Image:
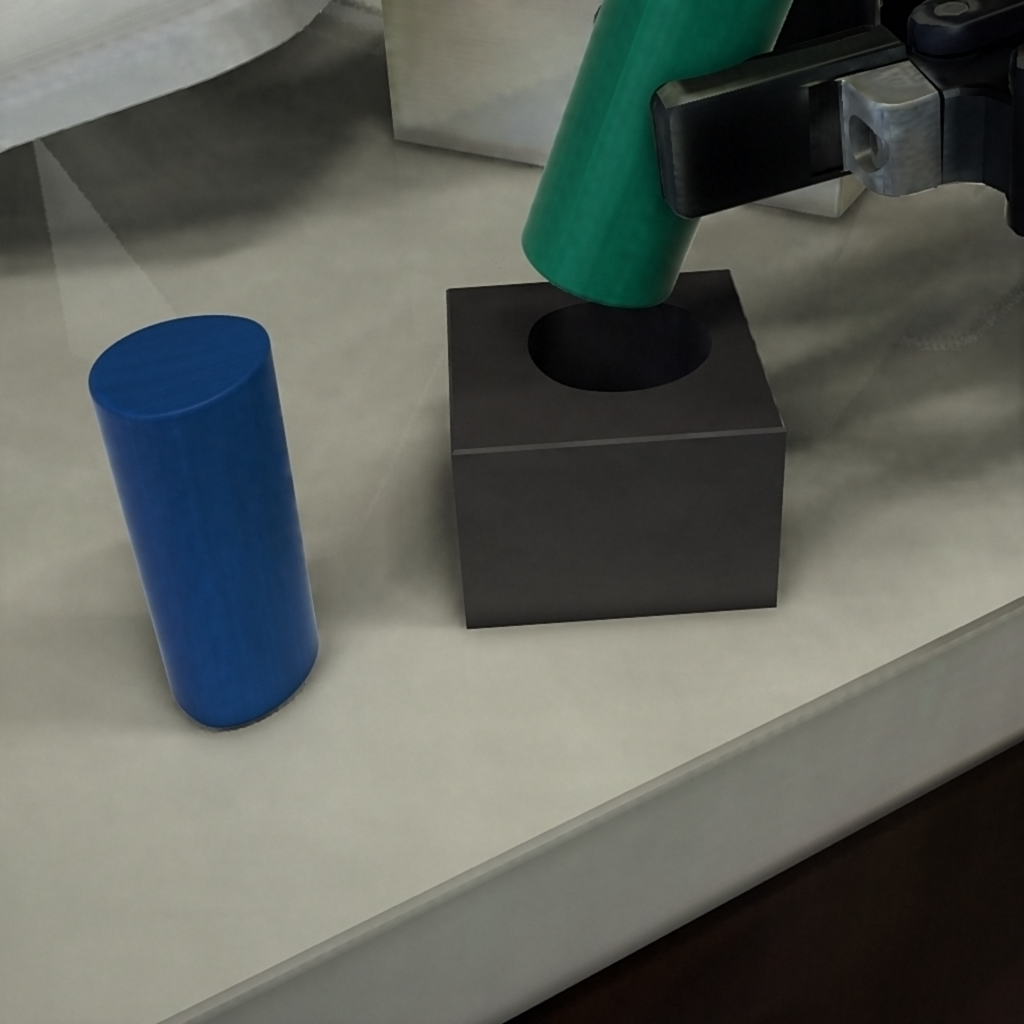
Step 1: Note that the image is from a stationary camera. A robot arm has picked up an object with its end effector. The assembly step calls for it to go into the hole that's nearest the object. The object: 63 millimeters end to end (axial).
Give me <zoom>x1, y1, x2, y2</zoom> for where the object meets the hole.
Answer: <zoom>340, 0, 880, 540</zoom>
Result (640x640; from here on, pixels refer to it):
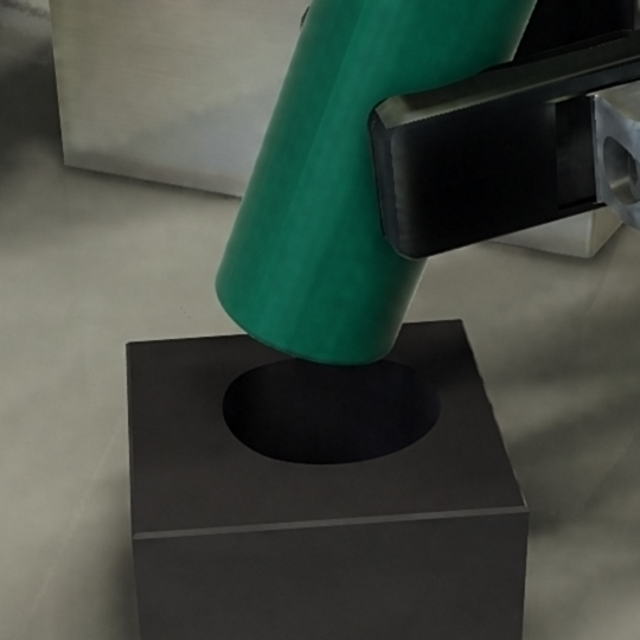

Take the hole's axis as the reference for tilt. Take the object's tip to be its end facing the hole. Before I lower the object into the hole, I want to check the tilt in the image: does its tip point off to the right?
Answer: No

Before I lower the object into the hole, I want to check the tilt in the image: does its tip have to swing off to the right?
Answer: Yes

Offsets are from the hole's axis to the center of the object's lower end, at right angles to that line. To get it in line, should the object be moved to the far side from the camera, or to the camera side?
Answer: To the far side from the camera, 2 mm.
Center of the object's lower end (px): (301, 315)
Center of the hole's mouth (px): (329, 405)
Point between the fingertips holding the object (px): (358, 131)
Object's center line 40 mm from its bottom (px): (401, 52)
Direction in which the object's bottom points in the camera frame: [-0.30, 0.77, 0.56]
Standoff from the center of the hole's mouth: 16 mm
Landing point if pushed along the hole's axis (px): (303, 411)
